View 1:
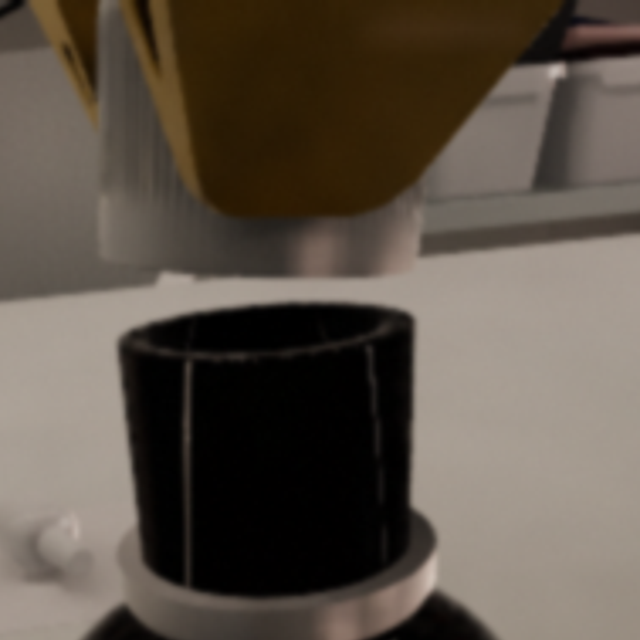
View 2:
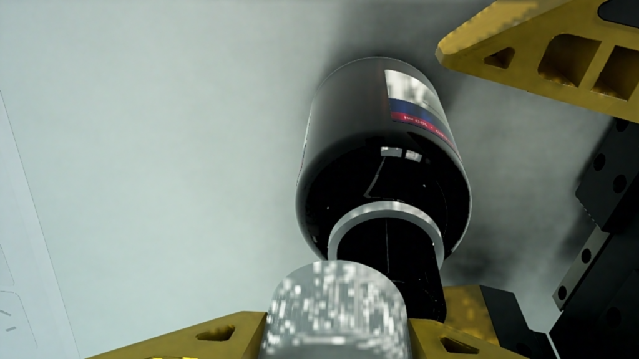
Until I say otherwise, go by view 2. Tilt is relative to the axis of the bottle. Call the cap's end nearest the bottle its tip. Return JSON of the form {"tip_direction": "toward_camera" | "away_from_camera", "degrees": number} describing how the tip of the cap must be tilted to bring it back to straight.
{"tip_direction": "toward_camera", "degrees": 6}
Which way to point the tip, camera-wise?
Toward the camera.
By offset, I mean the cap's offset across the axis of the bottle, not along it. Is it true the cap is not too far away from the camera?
Yes
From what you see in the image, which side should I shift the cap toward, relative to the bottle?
The right
